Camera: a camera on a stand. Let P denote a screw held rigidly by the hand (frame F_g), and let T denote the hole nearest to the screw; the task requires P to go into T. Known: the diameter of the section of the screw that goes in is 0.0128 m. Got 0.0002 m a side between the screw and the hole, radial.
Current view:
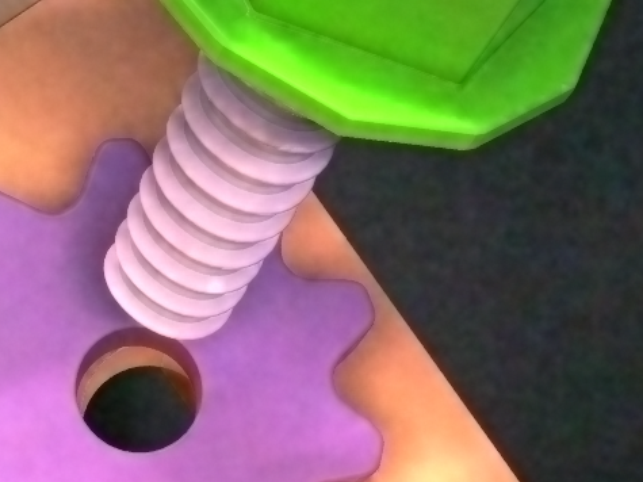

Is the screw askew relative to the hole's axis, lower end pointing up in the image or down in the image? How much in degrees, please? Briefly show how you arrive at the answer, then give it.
Lower end at (156, 290)
30 mm back along its center line: (268, 81)
If it were straight, that would be at (177, 175)
The difference has a component of 107.3 px up in the image
At about 13.19 px/mm, that's 107.3 / 13.19 = 8.1 mm
Its top leans asin(8.1 / 30) = 16° that way, so its lower end points down in the image
Final answer: Down, 16°
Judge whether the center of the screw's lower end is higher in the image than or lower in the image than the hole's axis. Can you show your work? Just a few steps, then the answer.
Lower end at (156, 290), hole at (139, 389)
Gap along the axis ≈ 18.8 mm
Pushed straight in, it lands at (147, 339)
Its miss has a component of 49.9 px up in the image
Scale that way ≈ 9.38 px/mm
Offset = 49.9 / 9.38 = 5.3 mm
Final answer: Higher
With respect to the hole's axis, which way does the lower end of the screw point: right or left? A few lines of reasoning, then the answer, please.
Lower end at (156, 290)
30 mm back along its center line: (268, 81)
If it were straight, that would be at (177, 175)
The difference has a component of 93.2 px right
At about 13.35 px/mm, that's 93.2 / 13.35 = 7.0 mm
Its top leans asin(7.0 / 30) = 13° that way, so its lower end points left
Final answer: Left
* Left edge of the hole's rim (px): (75, 388)
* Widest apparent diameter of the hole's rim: 127 px
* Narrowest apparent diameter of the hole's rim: 123 px
